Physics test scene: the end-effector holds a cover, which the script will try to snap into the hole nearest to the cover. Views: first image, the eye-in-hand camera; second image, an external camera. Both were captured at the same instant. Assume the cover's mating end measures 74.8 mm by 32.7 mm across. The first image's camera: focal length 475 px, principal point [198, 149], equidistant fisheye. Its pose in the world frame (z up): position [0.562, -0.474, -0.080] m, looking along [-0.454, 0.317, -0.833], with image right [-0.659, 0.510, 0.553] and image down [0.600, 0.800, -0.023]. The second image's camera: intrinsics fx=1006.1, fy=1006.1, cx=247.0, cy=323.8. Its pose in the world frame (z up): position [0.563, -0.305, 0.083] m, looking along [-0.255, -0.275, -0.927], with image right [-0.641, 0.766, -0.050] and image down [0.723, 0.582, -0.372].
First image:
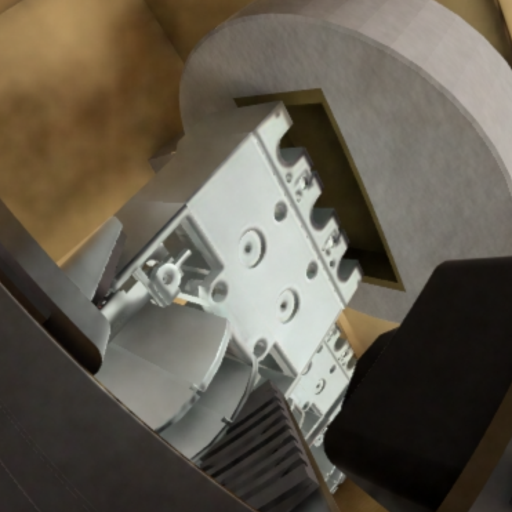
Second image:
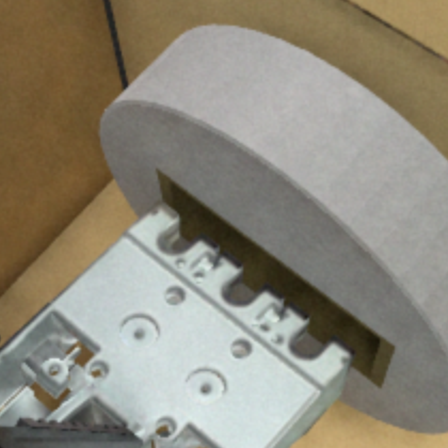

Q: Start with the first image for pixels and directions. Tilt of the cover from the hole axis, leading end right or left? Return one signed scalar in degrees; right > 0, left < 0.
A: -3
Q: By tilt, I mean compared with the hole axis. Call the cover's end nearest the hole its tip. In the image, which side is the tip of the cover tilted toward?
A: Left
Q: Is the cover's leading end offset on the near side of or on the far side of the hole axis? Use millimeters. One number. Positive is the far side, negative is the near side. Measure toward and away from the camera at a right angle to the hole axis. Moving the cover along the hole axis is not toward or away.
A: +6.3
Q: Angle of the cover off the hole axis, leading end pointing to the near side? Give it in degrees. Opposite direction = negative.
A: -5
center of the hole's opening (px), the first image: [326, 200]
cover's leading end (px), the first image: [290, 197]
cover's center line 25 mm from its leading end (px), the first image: [252, 248]
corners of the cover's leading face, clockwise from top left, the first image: [208, 113], [281, 100], [364, 274], [295, 266]
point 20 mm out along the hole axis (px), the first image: [293, 241]
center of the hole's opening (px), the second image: [271, 281]
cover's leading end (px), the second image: [252, 298]
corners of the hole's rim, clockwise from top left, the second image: [168, 180], [381, 339], [369, 377], [178, 232]
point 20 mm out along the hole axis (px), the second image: [227, 330]
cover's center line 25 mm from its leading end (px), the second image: [197, 354]
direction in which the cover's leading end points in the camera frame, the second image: [0.65, -0.68, 0.35]
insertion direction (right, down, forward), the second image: [0.64, -0.72, 0.26]
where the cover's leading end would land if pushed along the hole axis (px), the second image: [261, 287]
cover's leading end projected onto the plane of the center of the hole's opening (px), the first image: [297, 189]
